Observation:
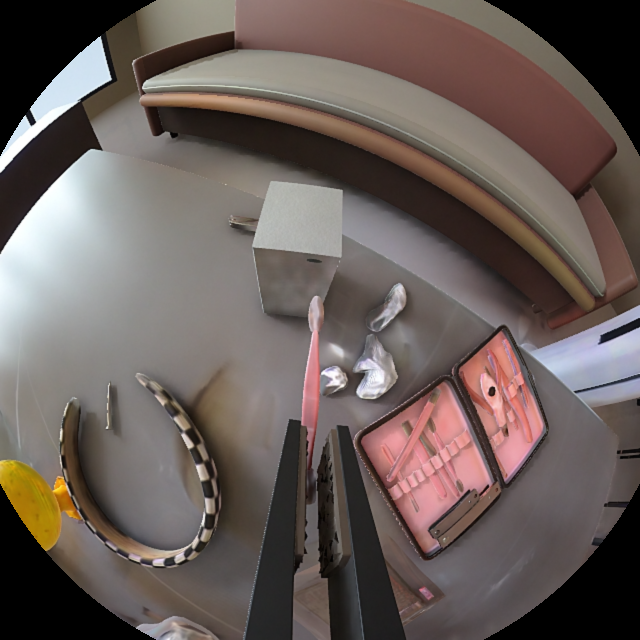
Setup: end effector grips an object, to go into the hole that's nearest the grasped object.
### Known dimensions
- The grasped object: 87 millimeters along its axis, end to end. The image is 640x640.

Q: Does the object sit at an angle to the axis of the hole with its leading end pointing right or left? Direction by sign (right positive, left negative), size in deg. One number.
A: -1

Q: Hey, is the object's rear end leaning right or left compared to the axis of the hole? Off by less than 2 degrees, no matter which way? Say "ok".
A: ok

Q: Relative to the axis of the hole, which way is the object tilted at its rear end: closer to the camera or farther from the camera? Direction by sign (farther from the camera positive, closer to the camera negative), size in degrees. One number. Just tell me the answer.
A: 0

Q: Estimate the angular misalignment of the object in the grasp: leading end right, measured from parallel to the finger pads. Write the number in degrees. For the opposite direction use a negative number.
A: -5

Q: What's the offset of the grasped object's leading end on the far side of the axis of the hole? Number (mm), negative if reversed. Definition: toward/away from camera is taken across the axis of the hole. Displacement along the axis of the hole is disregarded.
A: -6.6

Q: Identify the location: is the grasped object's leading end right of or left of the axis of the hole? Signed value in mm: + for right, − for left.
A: 2.7

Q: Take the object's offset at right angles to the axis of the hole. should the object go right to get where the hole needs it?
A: no
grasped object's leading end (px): [317, 296]
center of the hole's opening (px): [314, 260]
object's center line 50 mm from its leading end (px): [310, 414]
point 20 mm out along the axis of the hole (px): [311, 296]
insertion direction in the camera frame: [0.06, -0.94, 0.35]
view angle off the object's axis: 64 degrees
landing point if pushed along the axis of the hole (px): [320, 253]
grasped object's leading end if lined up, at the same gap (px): [310, 302]
